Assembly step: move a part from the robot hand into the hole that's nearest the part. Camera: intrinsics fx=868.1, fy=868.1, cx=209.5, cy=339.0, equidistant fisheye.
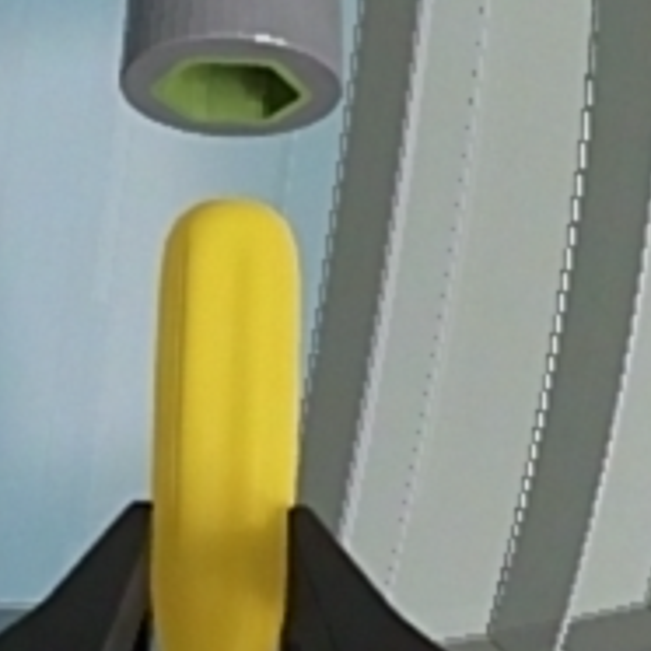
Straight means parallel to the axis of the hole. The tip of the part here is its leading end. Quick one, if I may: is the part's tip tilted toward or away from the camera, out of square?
Toward
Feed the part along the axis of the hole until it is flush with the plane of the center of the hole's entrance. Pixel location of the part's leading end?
[234, 88]
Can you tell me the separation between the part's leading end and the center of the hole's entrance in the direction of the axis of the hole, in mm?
17.7 mm
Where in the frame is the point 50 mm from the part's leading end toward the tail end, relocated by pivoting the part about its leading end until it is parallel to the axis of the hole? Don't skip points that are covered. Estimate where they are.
[216, 586]
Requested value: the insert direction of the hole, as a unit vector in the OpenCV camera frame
[0.04, -0.98, 0.18]
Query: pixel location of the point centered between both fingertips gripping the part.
[218, 538]
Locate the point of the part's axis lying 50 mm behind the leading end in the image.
[219, 585]
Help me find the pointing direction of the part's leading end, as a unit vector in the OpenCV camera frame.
[0.03, -0.99, 0.15]
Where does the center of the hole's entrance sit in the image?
[231, 93]
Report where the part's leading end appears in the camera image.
[230, 205]
